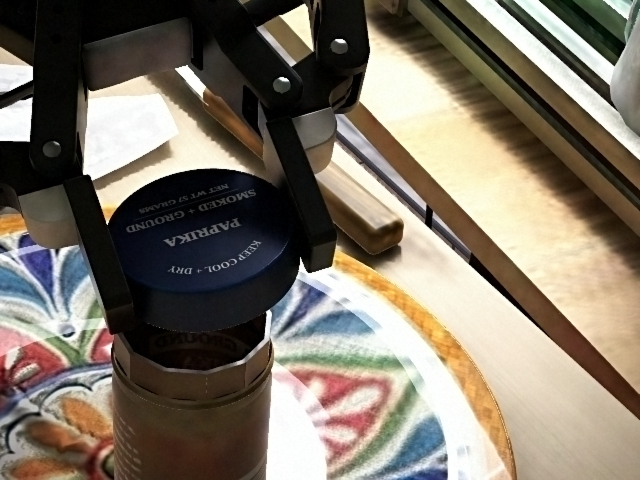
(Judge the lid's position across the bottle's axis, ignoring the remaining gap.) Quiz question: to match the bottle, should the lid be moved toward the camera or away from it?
Away from it
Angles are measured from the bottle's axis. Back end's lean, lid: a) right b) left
b
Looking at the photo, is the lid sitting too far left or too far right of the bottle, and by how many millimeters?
Too far right, 2.8 mm
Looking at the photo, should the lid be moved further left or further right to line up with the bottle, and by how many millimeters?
Further left, 2.8 mm
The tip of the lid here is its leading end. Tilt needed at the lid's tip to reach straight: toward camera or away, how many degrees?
Toward, 3°
